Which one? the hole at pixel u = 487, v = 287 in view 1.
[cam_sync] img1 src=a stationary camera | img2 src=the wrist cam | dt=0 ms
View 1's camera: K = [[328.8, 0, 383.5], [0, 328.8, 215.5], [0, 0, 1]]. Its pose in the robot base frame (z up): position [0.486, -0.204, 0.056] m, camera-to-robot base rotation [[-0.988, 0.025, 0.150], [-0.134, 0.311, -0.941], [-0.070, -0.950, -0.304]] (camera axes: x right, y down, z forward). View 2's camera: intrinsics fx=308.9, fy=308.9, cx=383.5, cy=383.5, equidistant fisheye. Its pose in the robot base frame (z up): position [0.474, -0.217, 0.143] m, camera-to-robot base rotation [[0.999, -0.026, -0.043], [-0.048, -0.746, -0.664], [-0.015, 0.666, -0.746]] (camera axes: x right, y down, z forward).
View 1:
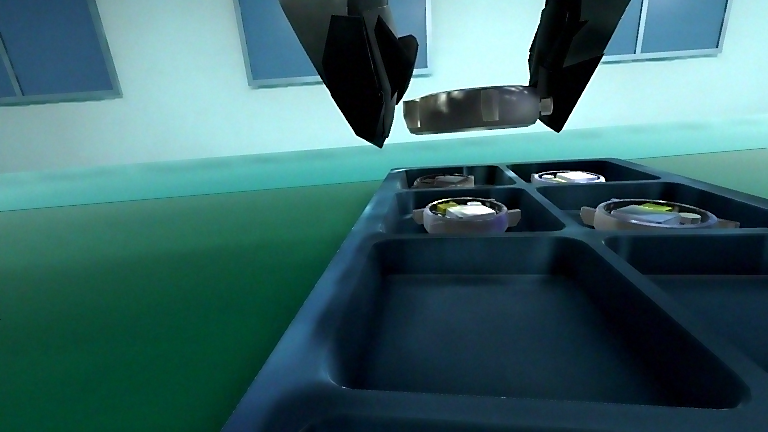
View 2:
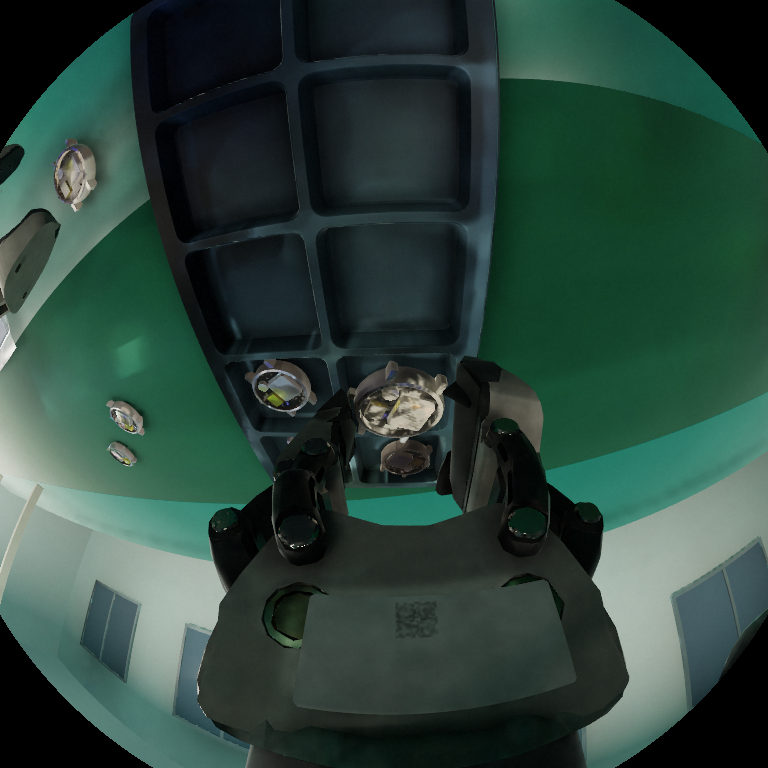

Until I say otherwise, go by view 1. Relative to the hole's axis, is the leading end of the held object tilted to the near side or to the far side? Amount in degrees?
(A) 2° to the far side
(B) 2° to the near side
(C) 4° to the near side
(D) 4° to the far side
C
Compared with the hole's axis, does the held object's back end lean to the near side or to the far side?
Far side
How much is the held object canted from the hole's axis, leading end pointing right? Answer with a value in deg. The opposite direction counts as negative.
1
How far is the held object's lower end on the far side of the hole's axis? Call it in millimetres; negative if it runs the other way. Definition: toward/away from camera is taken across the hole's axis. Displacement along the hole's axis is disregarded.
33
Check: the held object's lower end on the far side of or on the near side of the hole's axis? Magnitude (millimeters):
33 mm to the far side
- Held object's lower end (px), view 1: [470, 131]
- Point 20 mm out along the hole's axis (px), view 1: [490, 205]
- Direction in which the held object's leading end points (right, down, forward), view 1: [0.07, 0.97, 0.23]
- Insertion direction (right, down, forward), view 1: [0.07, 0.95, 0.30]
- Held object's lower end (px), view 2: [398, 395]
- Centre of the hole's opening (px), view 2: [393, 290]
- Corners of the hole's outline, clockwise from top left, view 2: [314, 229], [467, 223], [457, 345], [333, 348]
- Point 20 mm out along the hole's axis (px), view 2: [394, 311]
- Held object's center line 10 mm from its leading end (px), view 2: [399, 414]
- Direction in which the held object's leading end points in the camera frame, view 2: [0.00, -0.72, 0.69]
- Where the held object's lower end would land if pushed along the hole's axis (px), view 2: [397, 349]
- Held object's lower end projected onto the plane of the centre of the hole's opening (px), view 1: [469, 235]
